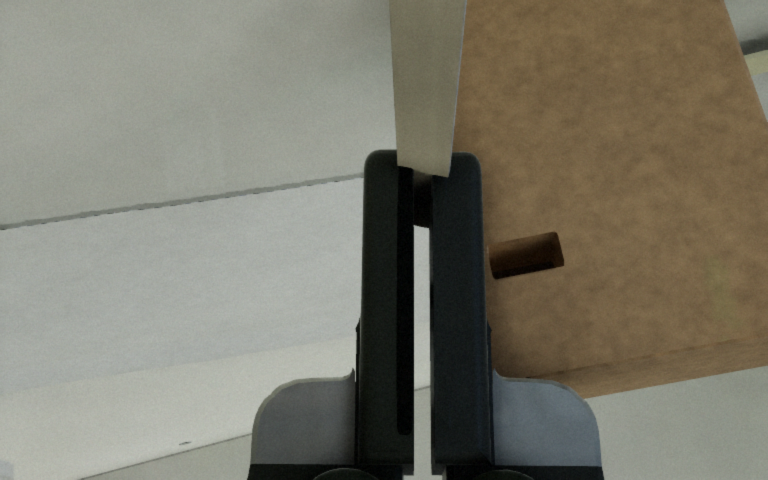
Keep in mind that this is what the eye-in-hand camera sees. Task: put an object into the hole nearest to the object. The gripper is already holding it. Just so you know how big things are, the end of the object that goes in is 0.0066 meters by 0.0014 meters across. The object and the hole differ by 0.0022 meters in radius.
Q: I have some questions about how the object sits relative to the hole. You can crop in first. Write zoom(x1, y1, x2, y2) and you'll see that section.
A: zoom(270, 0, 700, 430)
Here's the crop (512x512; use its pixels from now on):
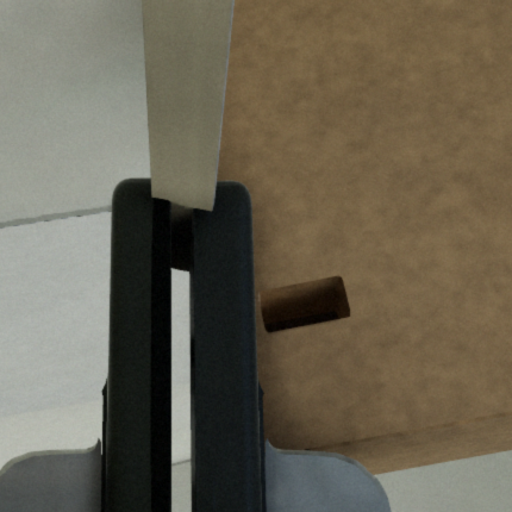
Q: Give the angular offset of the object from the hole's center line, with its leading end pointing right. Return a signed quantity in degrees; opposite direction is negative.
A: -6.4
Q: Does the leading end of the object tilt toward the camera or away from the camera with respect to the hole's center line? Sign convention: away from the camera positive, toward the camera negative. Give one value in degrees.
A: +1.0
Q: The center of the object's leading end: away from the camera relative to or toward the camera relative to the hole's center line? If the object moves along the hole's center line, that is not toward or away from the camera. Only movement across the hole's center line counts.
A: Away
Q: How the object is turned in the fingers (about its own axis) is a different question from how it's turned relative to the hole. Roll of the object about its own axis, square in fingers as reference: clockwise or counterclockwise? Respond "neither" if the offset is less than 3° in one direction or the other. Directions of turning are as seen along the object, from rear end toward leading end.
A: Clockwise
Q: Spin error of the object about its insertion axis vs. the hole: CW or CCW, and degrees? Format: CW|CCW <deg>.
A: CW 21.9
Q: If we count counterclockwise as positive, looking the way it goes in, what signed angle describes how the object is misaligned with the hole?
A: -21.9°
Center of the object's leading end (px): (181, 265)
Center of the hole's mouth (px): (303, 304)
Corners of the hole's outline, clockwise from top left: (257, 291), (341, 274), (351, 316), (265, 333)
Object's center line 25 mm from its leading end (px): (183, 183)
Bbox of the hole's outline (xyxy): [257, 274, 351, 333]
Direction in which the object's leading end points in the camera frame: [0.03, 0.32, 0.95]
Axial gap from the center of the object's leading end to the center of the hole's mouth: 4.9 mm
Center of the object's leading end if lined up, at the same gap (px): (304, 292)
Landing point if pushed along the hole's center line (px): (185, 278)
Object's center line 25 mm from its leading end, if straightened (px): (156, 183)
